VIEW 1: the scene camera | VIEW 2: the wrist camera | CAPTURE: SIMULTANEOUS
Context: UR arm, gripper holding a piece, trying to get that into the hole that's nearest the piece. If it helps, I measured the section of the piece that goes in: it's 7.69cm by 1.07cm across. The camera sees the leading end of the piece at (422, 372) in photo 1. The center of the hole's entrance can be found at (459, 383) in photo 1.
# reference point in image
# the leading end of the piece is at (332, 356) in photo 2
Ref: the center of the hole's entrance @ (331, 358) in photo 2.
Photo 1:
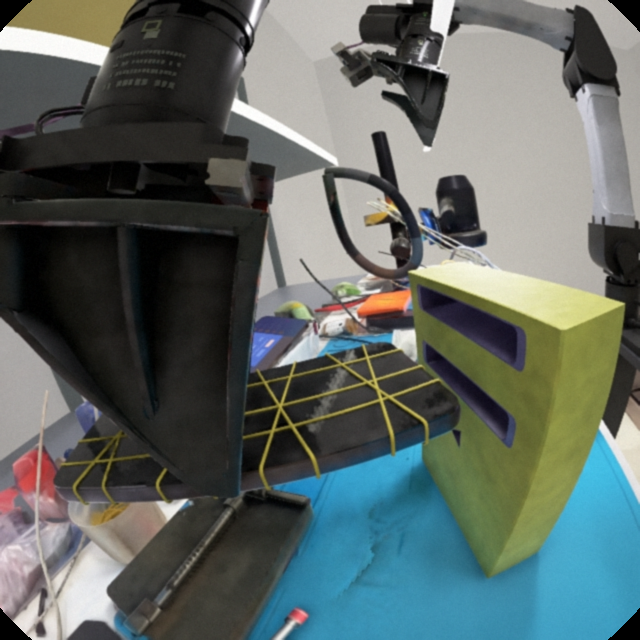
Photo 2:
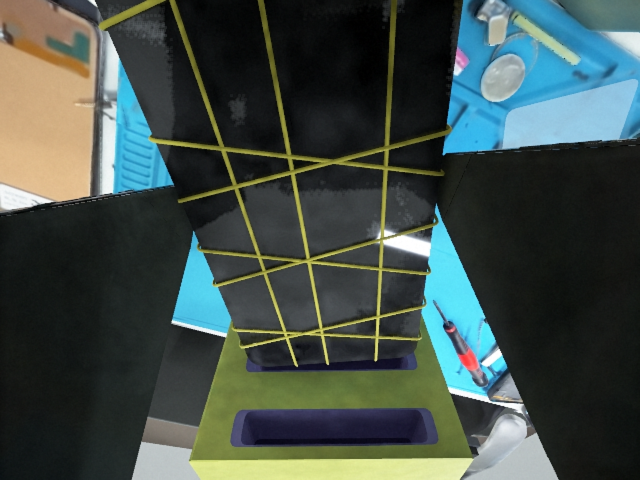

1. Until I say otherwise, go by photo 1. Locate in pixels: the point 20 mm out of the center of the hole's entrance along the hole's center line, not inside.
(421, 394)
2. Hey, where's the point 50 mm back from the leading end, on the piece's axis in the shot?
(311, 404)
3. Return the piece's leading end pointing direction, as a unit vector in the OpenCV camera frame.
[0.97, -0.23, 0.12]
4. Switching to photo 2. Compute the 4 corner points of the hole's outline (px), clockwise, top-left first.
(257, 347), (404, 346), (410, 369), (253, 370)
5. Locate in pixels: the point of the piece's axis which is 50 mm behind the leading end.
(321, 277)
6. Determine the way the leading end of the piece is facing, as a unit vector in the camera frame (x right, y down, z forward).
[0.11, 0.80, 0.58]
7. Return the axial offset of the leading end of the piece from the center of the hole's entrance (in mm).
18.6 mm
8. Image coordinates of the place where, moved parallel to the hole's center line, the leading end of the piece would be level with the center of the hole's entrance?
(332, 378)
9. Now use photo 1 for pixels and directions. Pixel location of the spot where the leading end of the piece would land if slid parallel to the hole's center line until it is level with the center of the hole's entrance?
(458, 361)
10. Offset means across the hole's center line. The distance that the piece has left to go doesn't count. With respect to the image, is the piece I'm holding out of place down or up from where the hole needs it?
up
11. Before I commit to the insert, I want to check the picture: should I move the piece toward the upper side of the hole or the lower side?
Move it toward the lower side in the picture.
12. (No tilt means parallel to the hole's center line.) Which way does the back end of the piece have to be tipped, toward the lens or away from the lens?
Away from the lens
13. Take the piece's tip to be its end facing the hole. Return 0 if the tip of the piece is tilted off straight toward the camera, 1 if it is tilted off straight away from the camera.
1
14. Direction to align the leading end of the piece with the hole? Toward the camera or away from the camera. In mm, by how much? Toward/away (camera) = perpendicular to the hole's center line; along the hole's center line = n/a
Away, 6.1 mm
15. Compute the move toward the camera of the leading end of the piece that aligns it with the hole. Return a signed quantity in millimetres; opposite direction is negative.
-6.1
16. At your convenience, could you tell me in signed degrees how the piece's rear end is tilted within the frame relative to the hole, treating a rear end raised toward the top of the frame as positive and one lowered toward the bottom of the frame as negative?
-2°
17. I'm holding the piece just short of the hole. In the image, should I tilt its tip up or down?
Down
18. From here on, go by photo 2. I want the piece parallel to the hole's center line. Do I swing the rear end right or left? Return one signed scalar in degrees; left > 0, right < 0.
-5
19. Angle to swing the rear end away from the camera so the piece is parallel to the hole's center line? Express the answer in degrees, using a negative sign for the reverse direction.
+1
